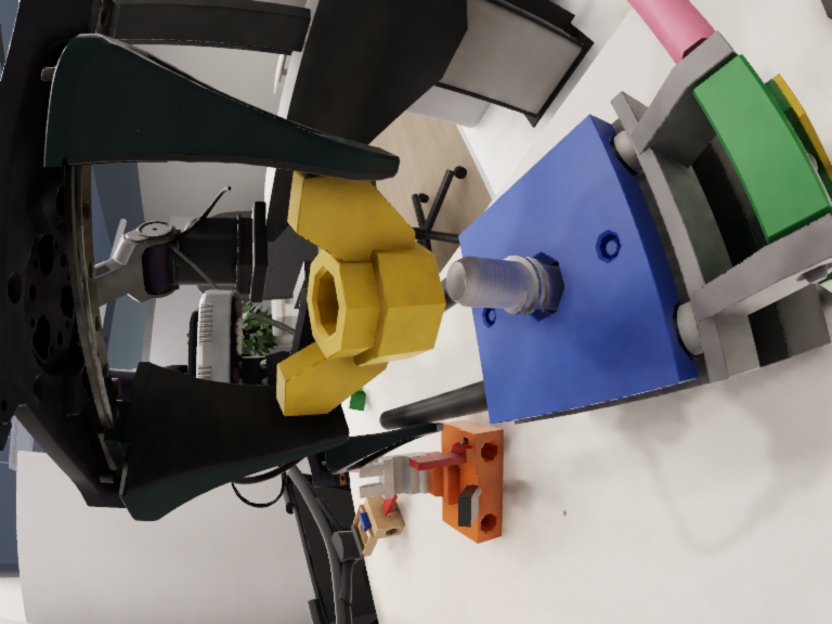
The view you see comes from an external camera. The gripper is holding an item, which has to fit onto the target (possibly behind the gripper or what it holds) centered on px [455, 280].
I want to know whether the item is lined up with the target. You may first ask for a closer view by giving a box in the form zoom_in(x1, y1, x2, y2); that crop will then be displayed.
zoom_in(250, 140, 540, 430)
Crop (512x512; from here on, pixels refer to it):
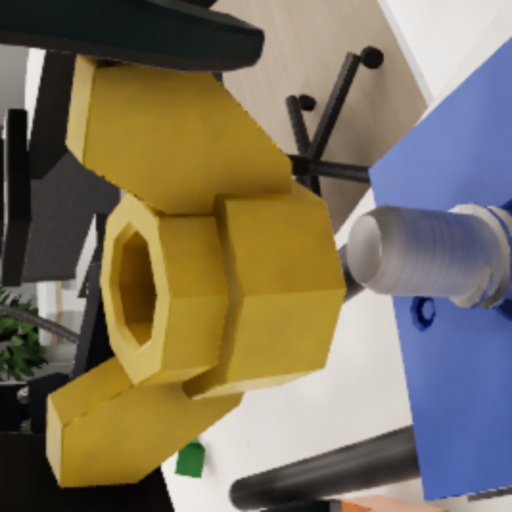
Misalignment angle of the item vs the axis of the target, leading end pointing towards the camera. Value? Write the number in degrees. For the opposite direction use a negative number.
-8
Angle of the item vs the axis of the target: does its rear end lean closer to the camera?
yes
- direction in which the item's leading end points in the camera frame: [0.84, -0.07, 0.54]
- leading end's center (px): (282, 279)
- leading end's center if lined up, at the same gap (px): (289, 243)
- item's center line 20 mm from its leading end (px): (173, 286)
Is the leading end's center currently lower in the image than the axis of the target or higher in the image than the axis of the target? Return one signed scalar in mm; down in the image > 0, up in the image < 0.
5.9
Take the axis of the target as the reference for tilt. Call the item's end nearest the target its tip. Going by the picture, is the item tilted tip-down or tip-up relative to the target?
tip-up
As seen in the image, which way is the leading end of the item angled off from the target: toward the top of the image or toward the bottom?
top
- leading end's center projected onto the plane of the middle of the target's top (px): (354, 281)
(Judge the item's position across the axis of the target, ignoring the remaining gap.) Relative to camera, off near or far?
Far
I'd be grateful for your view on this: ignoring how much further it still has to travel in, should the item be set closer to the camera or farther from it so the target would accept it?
closer
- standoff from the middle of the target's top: 14.0 mm
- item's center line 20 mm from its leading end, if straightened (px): (167, 275)
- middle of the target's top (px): (362, 248)
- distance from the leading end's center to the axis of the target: 6.3 mm
